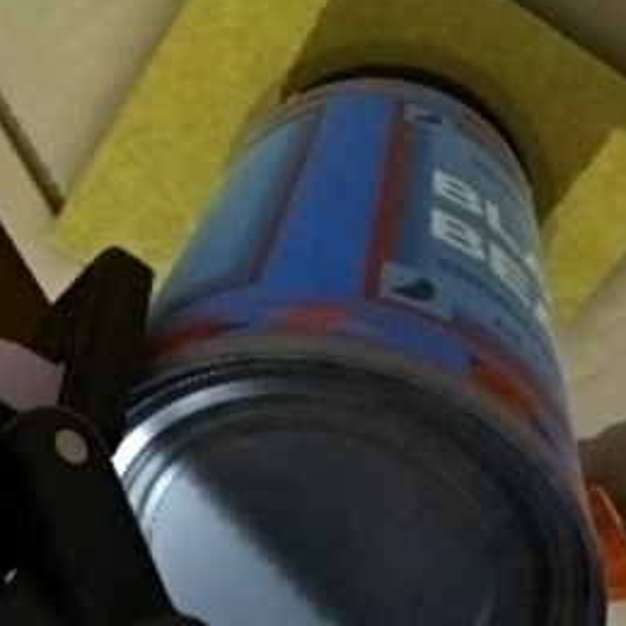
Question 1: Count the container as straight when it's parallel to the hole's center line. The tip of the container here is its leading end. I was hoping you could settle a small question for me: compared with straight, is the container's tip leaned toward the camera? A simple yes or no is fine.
Yes
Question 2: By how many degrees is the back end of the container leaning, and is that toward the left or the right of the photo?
5°, toward the right.
